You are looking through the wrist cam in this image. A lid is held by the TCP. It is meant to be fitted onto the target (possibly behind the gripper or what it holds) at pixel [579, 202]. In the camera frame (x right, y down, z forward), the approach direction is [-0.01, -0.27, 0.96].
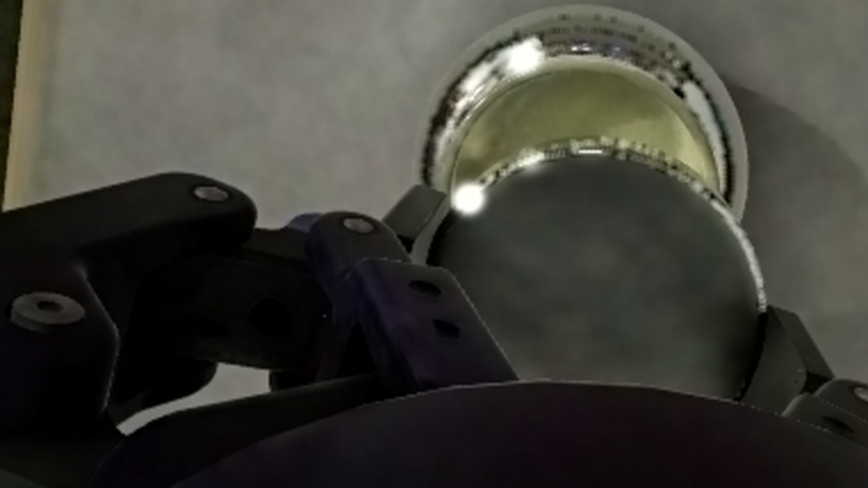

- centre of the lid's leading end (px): (590, 300)
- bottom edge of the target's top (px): (580, 336)
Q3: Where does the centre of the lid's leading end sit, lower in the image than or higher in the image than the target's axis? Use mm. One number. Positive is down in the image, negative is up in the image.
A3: 12.7
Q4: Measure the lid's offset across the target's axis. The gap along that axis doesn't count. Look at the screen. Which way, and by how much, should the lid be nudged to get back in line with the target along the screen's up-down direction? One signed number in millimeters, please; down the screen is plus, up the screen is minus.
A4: -12.7 mm
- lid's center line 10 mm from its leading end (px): (590, 317)
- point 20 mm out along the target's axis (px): (578, 225)
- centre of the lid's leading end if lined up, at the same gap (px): (578, 236)
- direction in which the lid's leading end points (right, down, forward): [0.00, -0.25, 0.97]
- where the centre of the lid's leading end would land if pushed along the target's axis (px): (590, 259)
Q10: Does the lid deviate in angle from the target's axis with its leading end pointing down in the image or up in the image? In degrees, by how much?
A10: down, 1 degree
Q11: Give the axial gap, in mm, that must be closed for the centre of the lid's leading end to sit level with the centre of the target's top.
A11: Can't tell exactly from nearly end-on: roughly 17 to 39 mm. A side view would settle it.
